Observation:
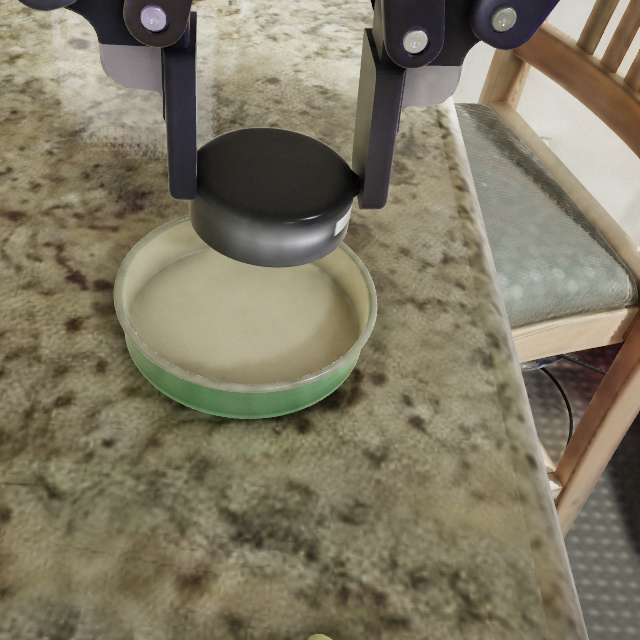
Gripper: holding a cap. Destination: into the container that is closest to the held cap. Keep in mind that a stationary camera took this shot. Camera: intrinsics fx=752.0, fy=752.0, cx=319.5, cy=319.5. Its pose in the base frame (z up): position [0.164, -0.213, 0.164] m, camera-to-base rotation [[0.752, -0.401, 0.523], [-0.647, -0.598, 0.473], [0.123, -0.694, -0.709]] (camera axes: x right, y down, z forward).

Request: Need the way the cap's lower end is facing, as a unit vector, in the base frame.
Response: [-0.01, 0.00, -1.00]
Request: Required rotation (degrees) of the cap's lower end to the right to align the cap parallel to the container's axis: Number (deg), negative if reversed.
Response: 1
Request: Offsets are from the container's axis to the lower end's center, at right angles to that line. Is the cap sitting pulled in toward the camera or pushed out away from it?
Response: Pulled in toward the camera, 4 mm.
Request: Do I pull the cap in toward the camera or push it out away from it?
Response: Push it out away from the camera, 4 mm.
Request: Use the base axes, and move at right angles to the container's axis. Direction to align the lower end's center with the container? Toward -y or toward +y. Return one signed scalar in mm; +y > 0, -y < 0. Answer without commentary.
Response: 5
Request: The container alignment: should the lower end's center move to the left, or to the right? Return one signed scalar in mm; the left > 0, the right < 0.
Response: 4
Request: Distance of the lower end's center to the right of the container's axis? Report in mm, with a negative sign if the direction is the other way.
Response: 4
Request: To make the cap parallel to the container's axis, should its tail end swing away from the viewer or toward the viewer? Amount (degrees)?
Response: 0°
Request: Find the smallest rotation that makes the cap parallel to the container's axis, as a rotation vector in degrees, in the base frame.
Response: [0, -1, 0]
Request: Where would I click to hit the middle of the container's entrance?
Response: x=248, y=286
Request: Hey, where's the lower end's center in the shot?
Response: x=269, y=216
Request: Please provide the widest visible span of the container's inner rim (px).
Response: 249 px
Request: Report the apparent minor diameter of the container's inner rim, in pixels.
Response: 171 px
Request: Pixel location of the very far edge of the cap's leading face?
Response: x=272, y=170
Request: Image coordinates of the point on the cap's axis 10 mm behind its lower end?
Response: x=272, y=183
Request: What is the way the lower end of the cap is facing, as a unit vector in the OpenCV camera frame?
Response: [-0.13, 0.70, 0.70]
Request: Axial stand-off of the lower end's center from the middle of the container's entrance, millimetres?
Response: 29 mm
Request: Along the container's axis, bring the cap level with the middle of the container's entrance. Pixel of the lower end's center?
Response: x=261, y=297
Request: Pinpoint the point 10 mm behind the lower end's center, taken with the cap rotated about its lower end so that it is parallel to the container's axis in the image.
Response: x=272, y=183
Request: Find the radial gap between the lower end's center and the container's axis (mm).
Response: 5 mm
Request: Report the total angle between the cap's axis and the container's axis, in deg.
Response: 1°
